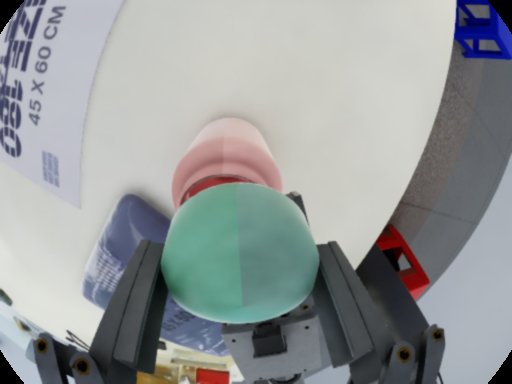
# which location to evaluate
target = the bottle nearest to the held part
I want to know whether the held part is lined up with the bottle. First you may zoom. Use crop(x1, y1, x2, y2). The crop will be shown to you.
crop(80, 100, 340, 360)
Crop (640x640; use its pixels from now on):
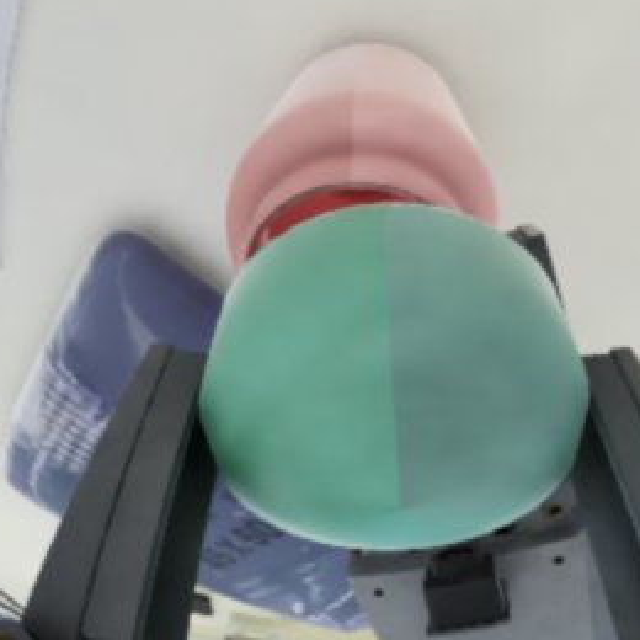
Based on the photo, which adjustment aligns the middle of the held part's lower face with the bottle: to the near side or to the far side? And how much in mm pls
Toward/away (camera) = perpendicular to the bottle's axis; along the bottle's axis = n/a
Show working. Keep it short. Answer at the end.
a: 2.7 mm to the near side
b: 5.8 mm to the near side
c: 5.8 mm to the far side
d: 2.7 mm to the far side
Leading end at (391, 344), bottle at (357, 282)
Gap along the axis ≈ 15.2 mm
Pushed straight on, it lands at (389, 302)
Its miss has a component of 19.5 px to the far side
Scale that way ≈ 3.37 px/mm
Offset = 19.5 / 3.37 = 5.8 mm
Answer: b
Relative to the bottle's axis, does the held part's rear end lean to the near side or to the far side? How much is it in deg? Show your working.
Leading end at (391, 344)
30 mm back along its center line: (397, 457)
If it were straight, that would be at (396, 456)
The difference has a component of 0.4 px to the far side
At about 3.18 px/mm, that's 0.4 / 3.18 = 0.1 mm
Its rear end leans asin(0.1 / 30) = 0° that way
Answer: 0 degrees
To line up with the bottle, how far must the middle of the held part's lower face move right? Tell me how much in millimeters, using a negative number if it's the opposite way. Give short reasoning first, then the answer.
Leading end at (391, 344), bottle at (357, 282)
Gap along the axis ≈ 15.2 mm
Pushed straight on, it lands at (389, 302)
Its miss has a component of 32.1 px right
Scale that way ≈ 4.18 px/mm
Offset = 32.1 / 4.18 = 7.7 mm
Answer: -7.7
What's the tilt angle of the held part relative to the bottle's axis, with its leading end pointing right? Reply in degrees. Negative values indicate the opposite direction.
0
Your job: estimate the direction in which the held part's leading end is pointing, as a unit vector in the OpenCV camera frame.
[-0.10, -0.49, 0.87]
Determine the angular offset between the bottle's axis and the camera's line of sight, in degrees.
35 degrees
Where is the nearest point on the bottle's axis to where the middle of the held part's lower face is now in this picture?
(355, 323)
